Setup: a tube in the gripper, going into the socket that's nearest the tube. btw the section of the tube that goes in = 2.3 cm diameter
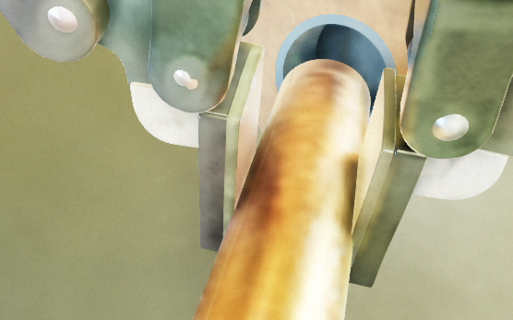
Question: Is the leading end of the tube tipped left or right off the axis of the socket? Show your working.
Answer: Leading end at [323, 101]
50 mm back along its center line: [290, 235]
If it were straight, that would be at [218, 186]
The difference has a component of 69.1 px right
At about 4.95 px/mm, that's 69.1 / 4.95 = 14.0 mm
Its rear end leans asin(14.0 / 50) = 16° that way, so its leading end points left
=> Left
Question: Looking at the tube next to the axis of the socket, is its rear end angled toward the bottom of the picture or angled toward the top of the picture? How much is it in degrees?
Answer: 9° down
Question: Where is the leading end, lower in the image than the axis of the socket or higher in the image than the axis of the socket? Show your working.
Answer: Leading end at [323, 101], socket at [332, 80]
Gap along the axis ≈ 4.1 mm
Pushed straight in, it lands at [329, 96]
Its miss has a component of 15.9 px toward the bottom of the picture
Scale that way ≈ 3.75 px/mm
Offset = 15.9 / 3.75 = 4.2 mm
=> Lower
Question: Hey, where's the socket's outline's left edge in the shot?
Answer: [282, 71]
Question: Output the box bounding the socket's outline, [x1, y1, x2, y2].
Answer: [282, 24, 387, 132]
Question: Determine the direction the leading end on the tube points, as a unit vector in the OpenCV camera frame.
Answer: [0.24, -0.61, 0.75]
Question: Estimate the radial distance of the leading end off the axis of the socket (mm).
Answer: 4.3
